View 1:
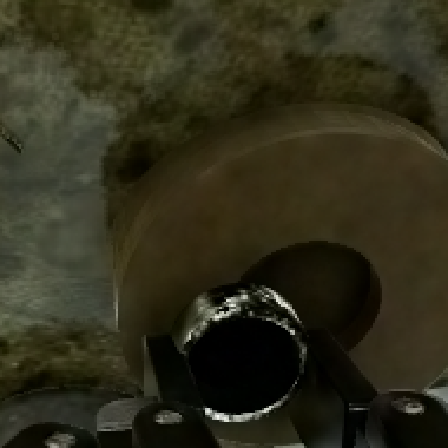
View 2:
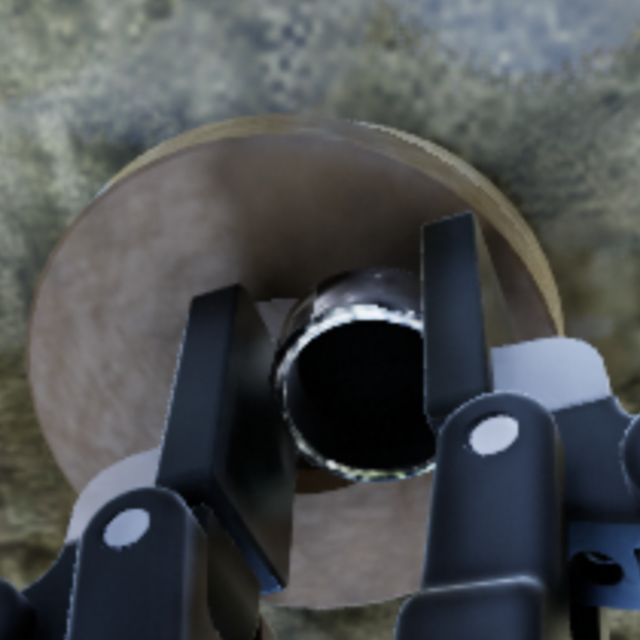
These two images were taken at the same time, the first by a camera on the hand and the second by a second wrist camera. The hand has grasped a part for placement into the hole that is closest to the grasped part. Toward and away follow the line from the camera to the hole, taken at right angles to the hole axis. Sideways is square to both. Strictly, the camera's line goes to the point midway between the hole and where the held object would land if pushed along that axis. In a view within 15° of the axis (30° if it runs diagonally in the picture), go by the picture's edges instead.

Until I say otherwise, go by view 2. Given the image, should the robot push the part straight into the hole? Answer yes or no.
No. Swing the part's tail end 3 deg left, pivoting on its leading end. Shift the part 1.0 cm left and 1.2 cm away from the camera. Then guide it straight in.
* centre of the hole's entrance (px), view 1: (302, 310)
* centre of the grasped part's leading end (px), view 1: (233, 339)
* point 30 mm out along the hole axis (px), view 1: (346, 397)
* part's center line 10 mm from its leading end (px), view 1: (242, 365)
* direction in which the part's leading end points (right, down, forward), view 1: [0.01, -0.53, 0.85]
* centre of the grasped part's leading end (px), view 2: (378, 356)
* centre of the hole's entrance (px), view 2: (294, 401)
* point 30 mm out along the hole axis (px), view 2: (257, 522)
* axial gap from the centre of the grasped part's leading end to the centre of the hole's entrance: 0.3 cm
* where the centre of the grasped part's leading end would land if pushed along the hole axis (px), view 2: (379, 347)
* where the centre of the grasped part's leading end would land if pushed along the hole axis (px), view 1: (231, 332)
